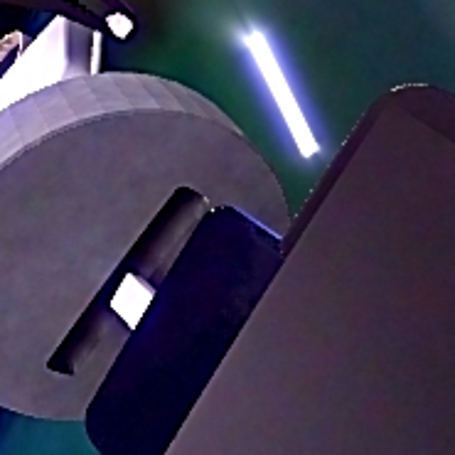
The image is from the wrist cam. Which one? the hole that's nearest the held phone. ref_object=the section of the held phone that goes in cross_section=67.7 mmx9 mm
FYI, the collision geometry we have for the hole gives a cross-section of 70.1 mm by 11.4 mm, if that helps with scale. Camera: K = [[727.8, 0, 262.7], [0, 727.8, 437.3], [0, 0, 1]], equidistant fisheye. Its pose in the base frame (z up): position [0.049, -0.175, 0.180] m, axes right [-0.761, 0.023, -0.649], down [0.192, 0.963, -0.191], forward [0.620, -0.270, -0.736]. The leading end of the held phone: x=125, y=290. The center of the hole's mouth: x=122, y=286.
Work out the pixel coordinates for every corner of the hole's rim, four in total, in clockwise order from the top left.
x=181, y=183, x=210, y=200, x=73, y=376, x=43, y=367
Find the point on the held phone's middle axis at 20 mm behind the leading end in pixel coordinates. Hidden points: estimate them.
x=158, y=324
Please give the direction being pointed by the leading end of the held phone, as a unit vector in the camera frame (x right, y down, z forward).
[-0.58, -0.59, 0.57]
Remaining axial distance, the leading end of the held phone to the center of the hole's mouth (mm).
2.4 mm
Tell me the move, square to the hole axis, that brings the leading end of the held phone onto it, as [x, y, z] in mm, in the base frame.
[0.3, 0.2, 0.0]
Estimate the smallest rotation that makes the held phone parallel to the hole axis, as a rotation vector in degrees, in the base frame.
[3, 2, -11]
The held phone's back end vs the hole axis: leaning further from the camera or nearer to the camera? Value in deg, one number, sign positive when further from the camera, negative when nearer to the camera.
-3
